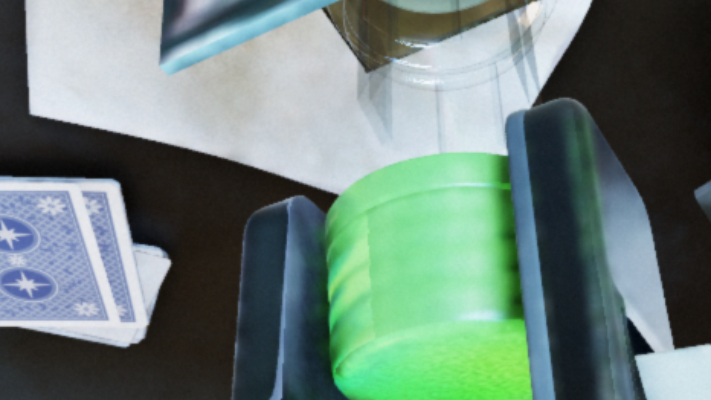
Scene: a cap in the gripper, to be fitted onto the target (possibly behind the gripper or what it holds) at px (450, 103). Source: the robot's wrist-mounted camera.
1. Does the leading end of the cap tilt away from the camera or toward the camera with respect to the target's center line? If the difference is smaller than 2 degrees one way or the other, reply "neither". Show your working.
If it were straight, the cap would be seen about 51° from end-on
It's seen about 61° from end-on
Its rear end leans 61 - 51 = 10° away from the camera, so its leading end points toward the camera
So: toward
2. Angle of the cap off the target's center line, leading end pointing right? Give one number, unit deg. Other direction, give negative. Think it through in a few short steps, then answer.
Leading end at (449, 218)
10 mm back along its center line: (458, 307)
If it were straight, that would be at (454, 298)
The difference has a component of 2.9 px right
At about 10.26 px/mm, that's 2.9 / 10.26 = 0.3 mm
Its rear end leans asin(0.3 / 10) = 2° that way, so its leading end points left
So: -2
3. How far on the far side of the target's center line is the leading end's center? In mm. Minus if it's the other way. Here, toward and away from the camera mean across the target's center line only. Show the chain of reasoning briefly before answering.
Leading end at (449, 218), target at (450, 103)
Gap along the axis ≈ 15.2 mm
Pushed straight on, it lands at (443, 113)
Its miss has a component of 10.2 px away from the camera
Scale that way ≈ 6.28 px/mm
Offset = 10.2 / 6.28 = 1.6 mm
So: 1.6
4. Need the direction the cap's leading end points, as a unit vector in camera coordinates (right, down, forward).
[-0.05, -0.84, 0.54]
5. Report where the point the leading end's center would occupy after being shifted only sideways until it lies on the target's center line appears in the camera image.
(457, 208)
